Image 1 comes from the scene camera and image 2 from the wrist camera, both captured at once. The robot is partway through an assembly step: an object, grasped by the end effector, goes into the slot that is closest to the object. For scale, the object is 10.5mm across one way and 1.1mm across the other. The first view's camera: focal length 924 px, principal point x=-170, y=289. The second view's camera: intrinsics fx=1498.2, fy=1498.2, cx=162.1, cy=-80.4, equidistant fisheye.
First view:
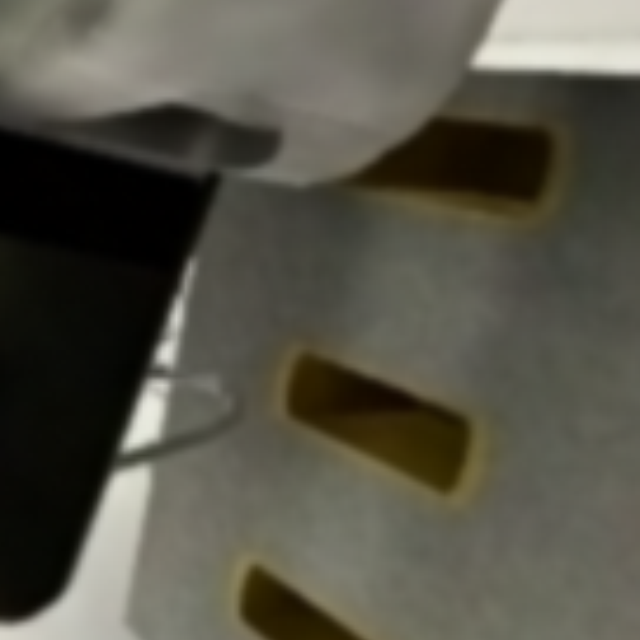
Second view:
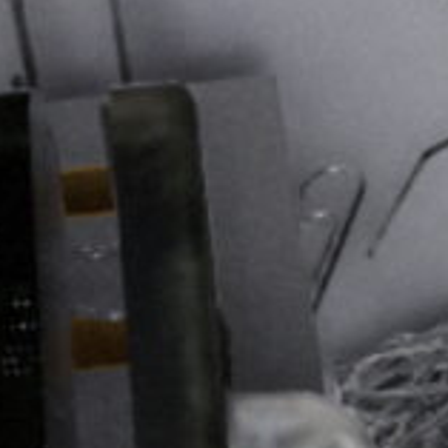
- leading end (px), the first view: x=228, y=383
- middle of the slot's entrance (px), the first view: x=368, y=416
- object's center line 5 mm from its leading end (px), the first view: x=165, y=403
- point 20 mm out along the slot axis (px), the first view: x=140, y=427
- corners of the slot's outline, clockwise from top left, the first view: x=297, y=346, x=477, y=420, x=455, y=500, x=281, y=413
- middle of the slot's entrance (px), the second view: x=122, y=339
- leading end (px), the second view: x=117, y=319
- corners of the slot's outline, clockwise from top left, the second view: x=53, y=323, x=187, y=307, x=193, y=354, x=56, y=371
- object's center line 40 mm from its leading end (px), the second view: x=64, y=35
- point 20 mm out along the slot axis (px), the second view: x=100, y=270
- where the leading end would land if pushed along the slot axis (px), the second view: x=130, y=360
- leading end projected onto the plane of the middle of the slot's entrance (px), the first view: x=370, y=379

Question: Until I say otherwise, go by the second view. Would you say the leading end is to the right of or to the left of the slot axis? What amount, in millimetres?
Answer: right, 0.1 mm

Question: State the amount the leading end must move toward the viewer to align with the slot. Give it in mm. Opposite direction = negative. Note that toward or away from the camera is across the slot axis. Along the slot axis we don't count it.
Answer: -2.7

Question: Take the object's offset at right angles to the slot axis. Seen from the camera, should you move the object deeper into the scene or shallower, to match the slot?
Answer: Deeper

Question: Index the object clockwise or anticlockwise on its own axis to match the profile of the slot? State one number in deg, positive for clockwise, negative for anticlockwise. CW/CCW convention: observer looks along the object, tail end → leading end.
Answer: -1

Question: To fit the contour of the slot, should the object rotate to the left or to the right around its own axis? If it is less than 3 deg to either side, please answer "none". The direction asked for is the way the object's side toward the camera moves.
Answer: none

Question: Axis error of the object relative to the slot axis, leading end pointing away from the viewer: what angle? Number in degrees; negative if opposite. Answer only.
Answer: -15
